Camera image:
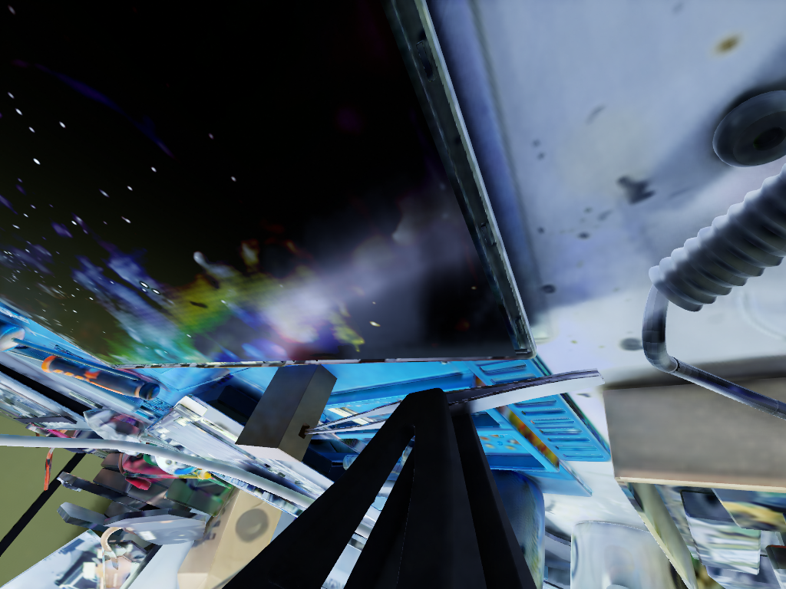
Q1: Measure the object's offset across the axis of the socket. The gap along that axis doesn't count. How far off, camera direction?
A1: 2.2 mm too close to the camera.
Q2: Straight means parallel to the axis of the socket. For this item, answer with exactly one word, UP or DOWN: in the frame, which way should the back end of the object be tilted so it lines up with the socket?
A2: DOWN
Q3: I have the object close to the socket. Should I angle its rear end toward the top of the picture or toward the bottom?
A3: Bottom
